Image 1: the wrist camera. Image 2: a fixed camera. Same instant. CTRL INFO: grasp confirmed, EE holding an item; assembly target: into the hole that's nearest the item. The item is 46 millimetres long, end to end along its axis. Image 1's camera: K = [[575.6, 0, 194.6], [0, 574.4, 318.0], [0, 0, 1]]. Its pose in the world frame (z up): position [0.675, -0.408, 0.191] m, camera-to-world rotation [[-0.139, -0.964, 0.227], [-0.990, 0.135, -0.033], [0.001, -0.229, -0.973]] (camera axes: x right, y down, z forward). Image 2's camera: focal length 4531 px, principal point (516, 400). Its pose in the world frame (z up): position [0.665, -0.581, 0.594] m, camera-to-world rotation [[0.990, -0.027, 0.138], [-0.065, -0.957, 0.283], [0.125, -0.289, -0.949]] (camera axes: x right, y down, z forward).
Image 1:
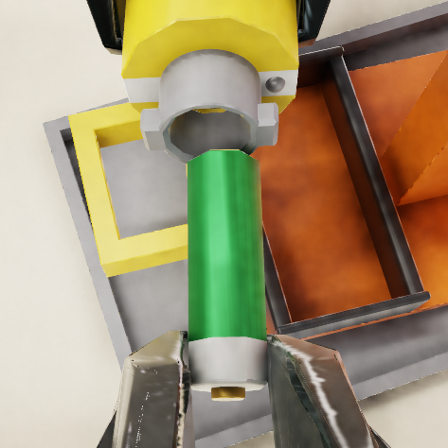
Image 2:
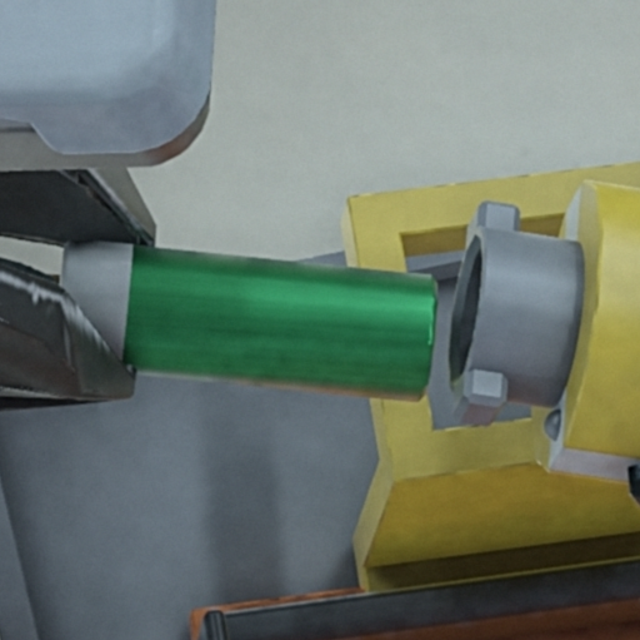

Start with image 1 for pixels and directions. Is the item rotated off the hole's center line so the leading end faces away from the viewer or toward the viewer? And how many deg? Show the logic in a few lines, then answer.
If it were straight, the item would be seen about 57° from end-on
It's seen about 62° from end-on
Its rear end leans 62 - 57 = 5° away from the viewer, so its leading end points toward the viewer
=> 5° toward

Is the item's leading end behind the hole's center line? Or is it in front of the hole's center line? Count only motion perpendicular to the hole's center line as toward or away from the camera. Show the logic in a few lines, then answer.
Image 1: leading end at (222, 165), hole at (209, 138)
Image 2: leading end at (431, 339), hole at (465, 309)
Let g be the gap along the axis, d the offset away from image 1's camera, and s the offset to the right in image 1
s ≈ 2.6 mm
In image 1 it looks 5.1 mm out along the axis: 0.81 g + 0.58 d - 0.01 s = 5.1
In image 2 it looks 3.5 mm out along the axis: 0.99 g + 0.15 d - 0.06 s = 3.5
Solving: g = 3.0 mm, d = 4.7 mm
=> Behind

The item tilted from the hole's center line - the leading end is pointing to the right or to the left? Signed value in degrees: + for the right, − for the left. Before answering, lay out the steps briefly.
Leading end at (222, 165)
30 mm back along its center line: (226, 312)
If it were straight, that would be at (222, 308)
The difference has a component of 4.0 px to the right
At about 5.46 px/mm, that's 4.0 / 5.46 = 0.7 mm
Its rear end leans asin(0.7 / 30) = 1° that way, so its leading end points to the left
=> -1

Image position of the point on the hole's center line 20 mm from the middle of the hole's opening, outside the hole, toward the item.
(208, 232)

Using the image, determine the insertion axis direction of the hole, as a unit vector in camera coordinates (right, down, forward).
[0.02, -0.95, 0.31]

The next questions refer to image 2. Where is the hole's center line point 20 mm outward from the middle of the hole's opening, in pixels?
(298, 283)

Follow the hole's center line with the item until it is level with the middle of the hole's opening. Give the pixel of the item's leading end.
(455, 343)

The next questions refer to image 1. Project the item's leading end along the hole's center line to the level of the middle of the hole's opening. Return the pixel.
(222, 152)
